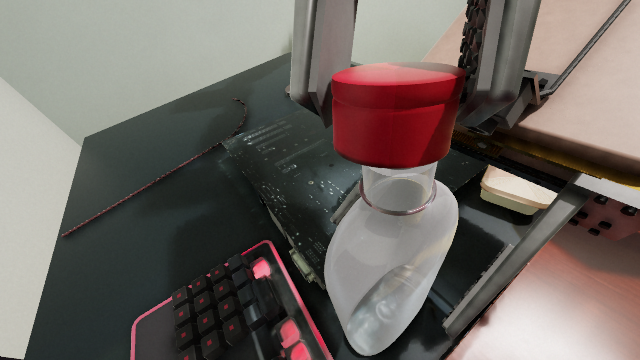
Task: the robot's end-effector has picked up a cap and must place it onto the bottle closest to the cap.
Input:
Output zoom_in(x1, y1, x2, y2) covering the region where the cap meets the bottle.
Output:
zoom_in(220, 10, 480, 270)
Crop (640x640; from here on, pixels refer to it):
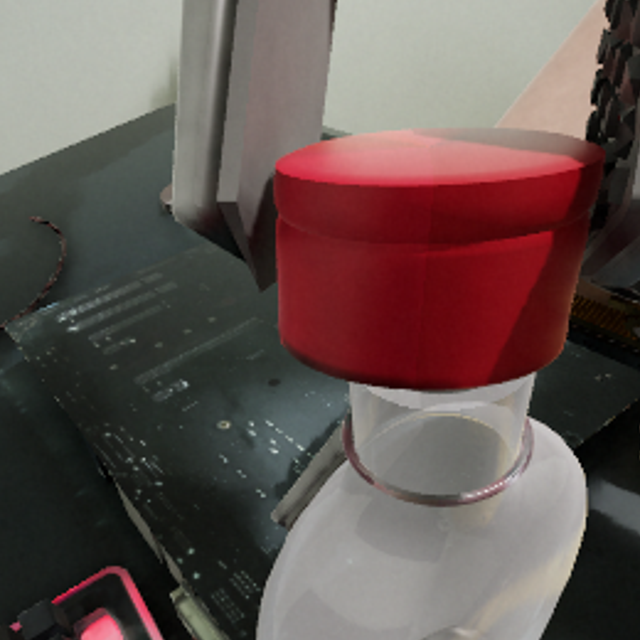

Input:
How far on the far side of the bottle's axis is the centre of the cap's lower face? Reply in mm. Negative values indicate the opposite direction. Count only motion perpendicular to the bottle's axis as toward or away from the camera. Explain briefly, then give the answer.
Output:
Lower end at (412, 322), bottle at (438, 346)
Gap along the axis ≈ 12.2 mm
Pushed straight on, it lands at (410, 400)
Its miss has a component of 54.4 px nearer to the camera
Scale that way ≈ 5.04 px/mm
Offset = 54.4 / 5.04 = 10.8 mm
Final answer: -10.8

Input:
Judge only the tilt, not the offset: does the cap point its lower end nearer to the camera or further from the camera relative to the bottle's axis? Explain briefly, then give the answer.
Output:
If it were straight, the cap would be seen about 53° from end-on
It's seen about 66° from end-on
Its upper end leans 66 - 53 = 13° further from the camera, so its lower end points nearer to the camera
Final answer: nearer

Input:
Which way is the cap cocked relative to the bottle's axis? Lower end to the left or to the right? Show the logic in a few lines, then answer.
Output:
Lower end at (412, 322)
10 mm back along its center line: (420, 231)
If it were straight, that would be at (413, 241)
The difference has a component of 5.8 px to the right
At about 10.33 px/mm, that's 5.8 / 10.33 = 0.6 mm
Its upper end leans asin(0.6 / 10) = 3° that way, so its lower end points to the left
Final answer: left

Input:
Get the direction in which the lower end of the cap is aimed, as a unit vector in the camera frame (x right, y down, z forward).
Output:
[0.08, 0.84, 0.54]
